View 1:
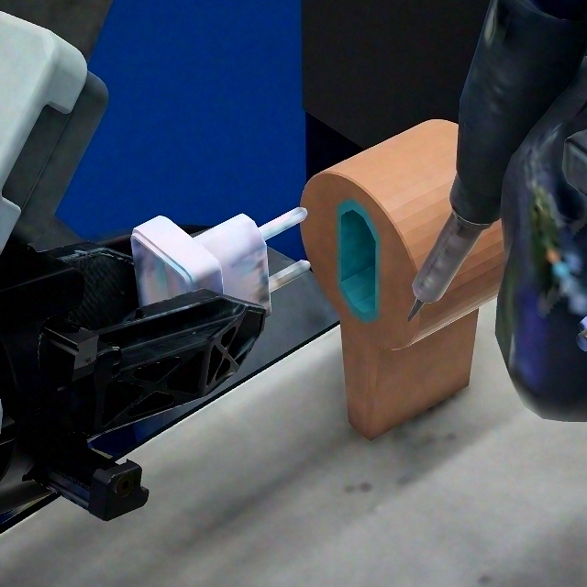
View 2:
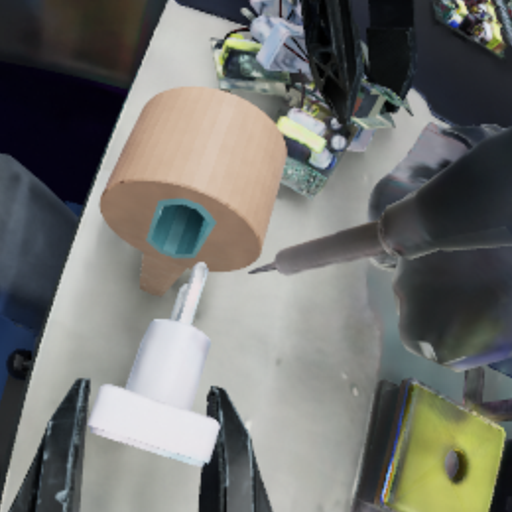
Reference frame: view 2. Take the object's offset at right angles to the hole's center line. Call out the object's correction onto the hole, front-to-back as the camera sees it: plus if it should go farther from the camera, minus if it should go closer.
+25.1 mm

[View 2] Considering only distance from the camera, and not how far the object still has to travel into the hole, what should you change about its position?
Move it farther from the camera

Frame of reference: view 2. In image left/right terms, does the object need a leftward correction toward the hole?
Yes

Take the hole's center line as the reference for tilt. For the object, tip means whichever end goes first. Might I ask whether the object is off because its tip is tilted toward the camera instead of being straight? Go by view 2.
Yes
